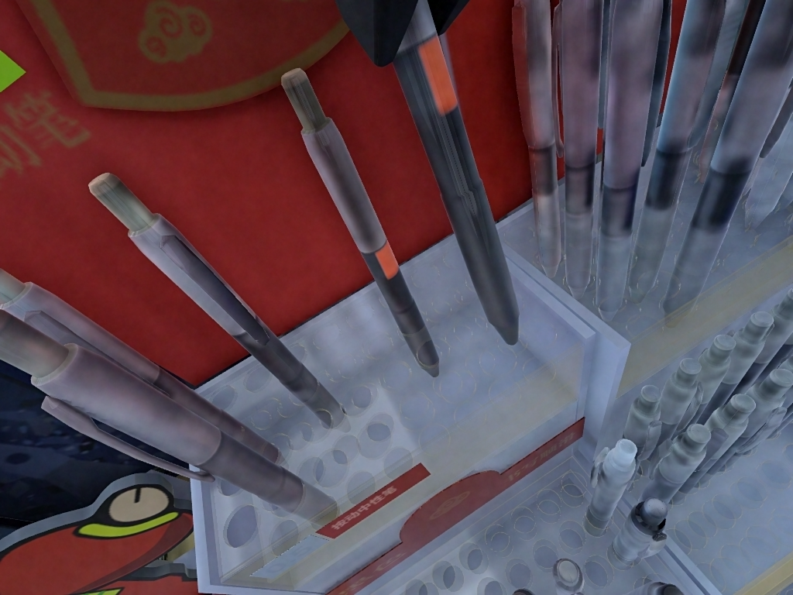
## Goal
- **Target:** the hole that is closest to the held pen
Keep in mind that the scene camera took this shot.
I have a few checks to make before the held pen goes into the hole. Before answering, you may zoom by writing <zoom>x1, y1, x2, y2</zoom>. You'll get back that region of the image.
<zoom>440, 300, 600, 460</zoom>
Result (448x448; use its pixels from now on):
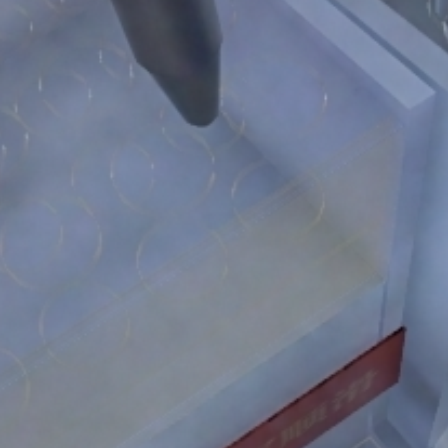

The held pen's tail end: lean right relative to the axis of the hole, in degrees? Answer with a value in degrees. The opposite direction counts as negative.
-7

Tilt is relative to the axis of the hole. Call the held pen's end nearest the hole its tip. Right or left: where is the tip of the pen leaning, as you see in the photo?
right

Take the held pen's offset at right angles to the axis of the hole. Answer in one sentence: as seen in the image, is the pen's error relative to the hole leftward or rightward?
Its error is rightward.

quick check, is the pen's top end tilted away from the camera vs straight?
yes

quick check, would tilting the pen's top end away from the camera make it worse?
yes

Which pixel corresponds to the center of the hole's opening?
[161, 165]

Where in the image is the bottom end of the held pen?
[203, 119]

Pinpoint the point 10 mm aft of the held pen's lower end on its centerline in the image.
[183, 61]

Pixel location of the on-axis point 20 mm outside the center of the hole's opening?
[145, 81]

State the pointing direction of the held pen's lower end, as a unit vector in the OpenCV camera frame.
[0.39, 0.72, 0.57]

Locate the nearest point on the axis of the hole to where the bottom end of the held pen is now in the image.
[153, 124]

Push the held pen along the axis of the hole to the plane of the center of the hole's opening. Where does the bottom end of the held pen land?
[208, 161]

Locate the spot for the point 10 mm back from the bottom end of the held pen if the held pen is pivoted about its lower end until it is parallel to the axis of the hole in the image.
[197, 74]
